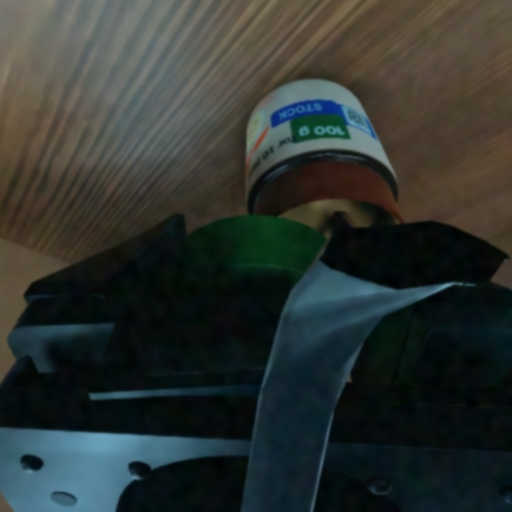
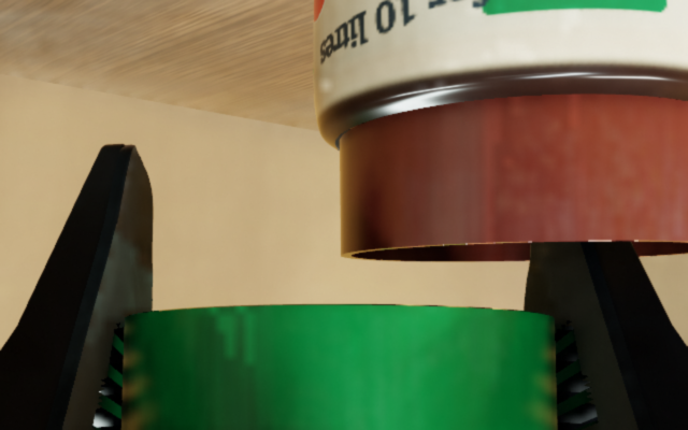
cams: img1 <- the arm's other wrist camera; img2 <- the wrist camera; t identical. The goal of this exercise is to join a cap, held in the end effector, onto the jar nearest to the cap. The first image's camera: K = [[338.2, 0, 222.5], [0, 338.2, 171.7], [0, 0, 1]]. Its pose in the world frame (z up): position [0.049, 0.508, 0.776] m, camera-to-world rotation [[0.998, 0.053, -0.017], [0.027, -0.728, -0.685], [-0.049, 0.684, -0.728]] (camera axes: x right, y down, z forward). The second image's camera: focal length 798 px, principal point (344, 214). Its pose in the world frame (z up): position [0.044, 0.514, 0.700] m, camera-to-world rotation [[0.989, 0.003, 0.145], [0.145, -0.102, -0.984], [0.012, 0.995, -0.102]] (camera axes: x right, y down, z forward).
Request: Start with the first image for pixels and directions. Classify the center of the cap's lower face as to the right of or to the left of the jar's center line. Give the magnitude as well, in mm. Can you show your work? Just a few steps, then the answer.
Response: Leading end at (255, 273), jar at (328, 245)
Gap along the axis ≈ 10.3 mm
Pushed straight on, it lands at (255, 252)
Its miss has a component of 73.1 px left
Scale that way ≈ 2.44 px/mm
Offset = 73.1 / 2.44 = 30.0 mm
Final answer: Left, 30.0 mm
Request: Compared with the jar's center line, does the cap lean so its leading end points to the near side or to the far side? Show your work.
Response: If it were straight, the cap would be seen about 60° from end-on
It's seen about 55° from end-on
Its back end leans 60 - 55 = 5° to the near side, so its leading end points to the far side
Final answer: Far side
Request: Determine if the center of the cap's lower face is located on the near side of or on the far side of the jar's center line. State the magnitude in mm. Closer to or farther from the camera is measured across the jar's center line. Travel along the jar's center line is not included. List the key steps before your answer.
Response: The first image: leading end at (255, 273), jar at (328, 245)
The second image: leading end at (339, 320), jar at (526, 253)
Let g be the gap along the axis, d the offset away from the first image's camera, and s the offset to the right in the first image
s ≈ -29.9 mm
In the first image it looks 7.1 mm out along the axis: 0.83 g + 0.55 d + 0.07 s = 7.1
In the second image it looks 10.1 mm out along the axis: 1.0 g + 0.05 d + 0.01 s = 10.1
Solving: g = 10.3 mm, d = 1.1 mm
Final answer: Far side, 1.1 mm
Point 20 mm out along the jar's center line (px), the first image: (337, 291)
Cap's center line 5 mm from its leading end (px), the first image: (255, 284)
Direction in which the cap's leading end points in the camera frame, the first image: [0.07, -0.62, 0.78]
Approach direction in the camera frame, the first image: [0.05, -0.68, 0.73]
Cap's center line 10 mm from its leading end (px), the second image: (339, 384)
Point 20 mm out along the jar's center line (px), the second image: (531, 381)
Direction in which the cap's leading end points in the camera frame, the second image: [0.00, -0.98, 0.19]
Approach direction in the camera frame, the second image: [-0.01, -0.99, 0.10]
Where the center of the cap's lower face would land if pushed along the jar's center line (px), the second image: (339, 256)
